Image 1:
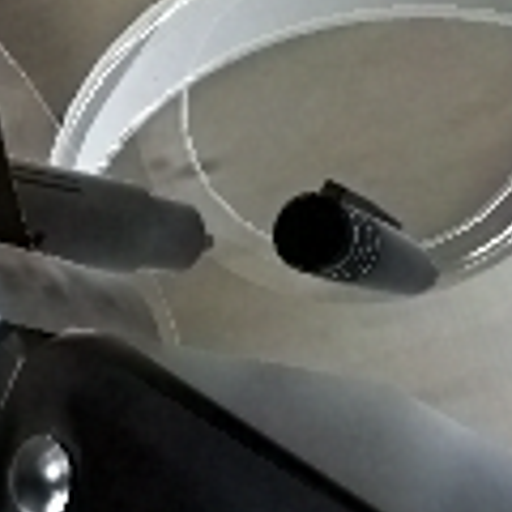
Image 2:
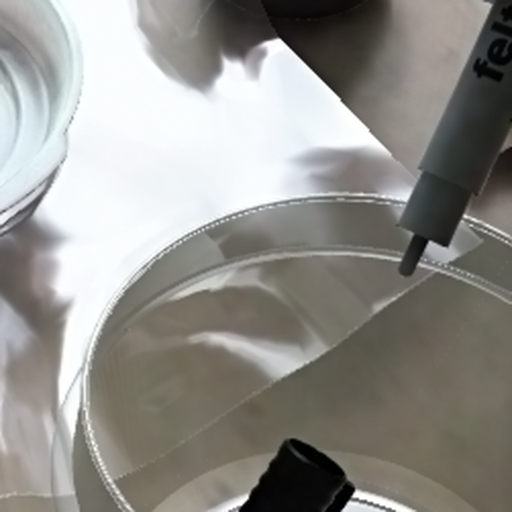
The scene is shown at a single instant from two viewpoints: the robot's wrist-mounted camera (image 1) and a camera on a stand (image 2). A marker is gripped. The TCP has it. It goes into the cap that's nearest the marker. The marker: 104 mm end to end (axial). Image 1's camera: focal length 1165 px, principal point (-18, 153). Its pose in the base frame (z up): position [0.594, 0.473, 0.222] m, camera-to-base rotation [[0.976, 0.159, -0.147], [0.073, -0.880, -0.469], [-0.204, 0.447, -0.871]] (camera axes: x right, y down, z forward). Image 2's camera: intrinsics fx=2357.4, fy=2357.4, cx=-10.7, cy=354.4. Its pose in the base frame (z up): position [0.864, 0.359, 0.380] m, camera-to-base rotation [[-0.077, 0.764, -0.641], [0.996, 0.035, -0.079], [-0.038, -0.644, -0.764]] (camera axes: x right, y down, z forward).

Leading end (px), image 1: (210, 242)
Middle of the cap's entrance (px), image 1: (310, 232)
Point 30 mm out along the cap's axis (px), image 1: (221, 197)
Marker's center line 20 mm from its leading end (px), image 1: (105, 224)
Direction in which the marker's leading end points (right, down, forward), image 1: [0.74, 0.15, 0.65]
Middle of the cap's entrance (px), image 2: (317, 457)
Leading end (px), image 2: (402, 276)
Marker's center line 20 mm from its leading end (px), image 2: (456, 164)
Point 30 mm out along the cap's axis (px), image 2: (415, 309)
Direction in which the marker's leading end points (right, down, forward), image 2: [-0.41, 0.90, 0.11]
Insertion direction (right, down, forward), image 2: [-0.51, 0.83, 0.25]
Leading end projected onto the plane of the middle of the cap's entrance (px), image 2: (290, 447)
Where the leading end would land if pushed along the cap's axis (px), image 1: (315, 275)
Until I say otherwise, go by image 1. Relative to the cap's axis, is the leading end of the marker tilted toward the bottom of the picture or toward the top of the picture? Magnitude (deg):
5° up
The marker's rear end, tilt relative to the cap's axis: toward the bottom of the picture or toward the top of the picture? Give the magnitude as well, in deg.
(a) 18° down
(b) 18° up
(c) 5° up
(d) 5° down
d
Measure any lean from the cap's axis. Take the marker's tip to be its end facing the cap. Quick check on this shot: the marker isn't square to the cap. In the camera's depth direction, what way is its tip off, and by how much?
Toward the camera, 9°
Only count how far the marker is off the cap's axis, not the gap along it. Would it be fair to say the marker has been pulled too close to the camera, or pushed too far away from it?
pulled
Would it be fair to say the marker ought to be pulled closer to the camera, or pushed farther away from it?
pushed
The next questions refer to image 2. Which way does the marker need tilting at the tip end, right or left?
Left
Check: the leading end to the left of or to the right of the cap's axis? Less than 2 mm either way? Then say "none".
Left
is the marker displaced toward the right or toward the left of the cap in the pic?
toward the left
